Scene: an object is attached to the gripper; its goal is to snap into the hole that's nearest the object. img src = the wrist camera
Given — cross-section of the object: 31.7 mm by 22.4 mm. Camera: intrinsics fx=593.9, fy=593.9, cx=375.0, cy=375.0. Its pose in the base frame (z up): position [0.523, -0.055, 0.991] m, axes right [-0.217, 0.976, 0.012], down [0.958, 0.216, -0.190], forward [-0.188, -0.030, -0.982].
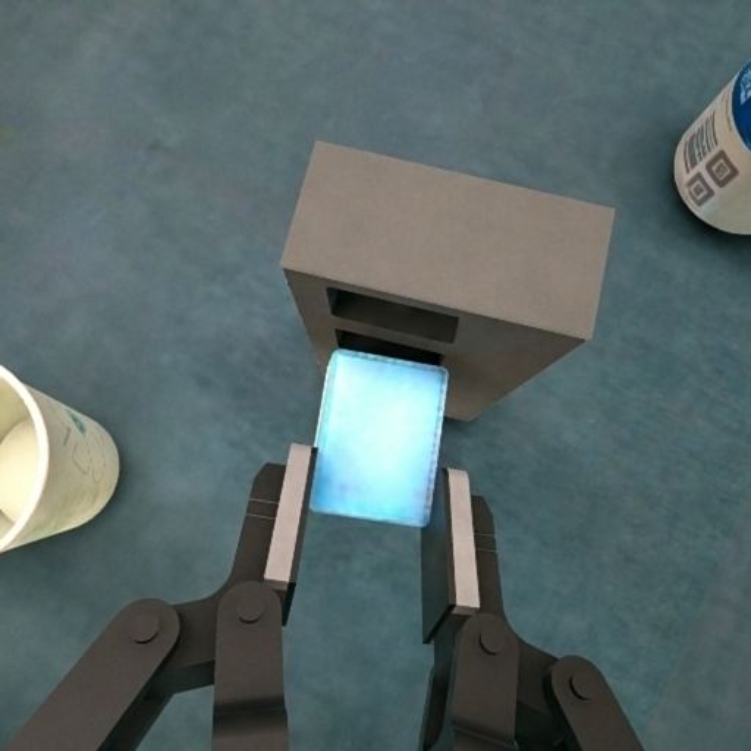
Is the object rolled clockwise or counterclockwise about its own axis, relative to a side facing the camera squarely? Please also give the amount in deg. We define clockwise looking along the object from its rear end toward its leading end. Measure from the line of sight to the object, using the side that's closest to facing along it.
8° clockwise
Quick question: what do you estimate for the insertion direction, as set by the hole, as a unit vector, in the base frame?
[-1.00, 0.02, 0.00]
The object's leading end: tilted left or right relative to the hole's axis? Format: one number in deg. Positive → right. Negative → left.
-5
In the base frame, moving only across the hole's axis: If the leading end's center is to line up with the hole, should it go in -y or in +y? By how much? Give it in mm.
0.4 mm -y
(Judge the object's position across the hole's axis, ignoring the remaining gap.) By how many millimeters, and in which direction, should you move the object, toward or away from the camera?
8.4 mm away from the camera
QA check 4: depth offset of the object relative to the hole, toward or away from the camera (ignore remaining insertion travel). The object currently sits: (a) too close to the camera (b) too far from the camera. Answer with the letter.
a
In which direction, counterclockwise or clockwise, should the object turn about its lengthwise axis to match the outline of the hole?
Counterclockwise
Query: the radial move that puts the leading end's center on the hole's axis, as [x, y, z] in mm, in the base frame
[0.0, -0.4, -8.4]
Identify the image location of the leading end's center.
(386, 364)
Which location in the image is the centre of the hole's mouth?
(388, 350)
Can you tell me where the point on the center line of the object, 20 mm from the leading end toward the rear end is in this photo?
(375, 434)
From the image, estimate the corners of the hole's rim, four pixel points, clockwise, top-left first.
(334, 327), (446, 354), (437, 371), (338, 347)
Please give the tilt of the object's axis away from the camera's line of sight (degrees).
78
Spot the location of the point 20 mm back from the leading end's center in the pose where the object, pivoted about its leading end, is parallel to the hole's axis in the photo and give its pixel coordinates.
(369, 433)
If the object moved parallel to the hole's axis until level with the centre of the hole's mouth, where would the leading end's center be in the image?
(391, 344)
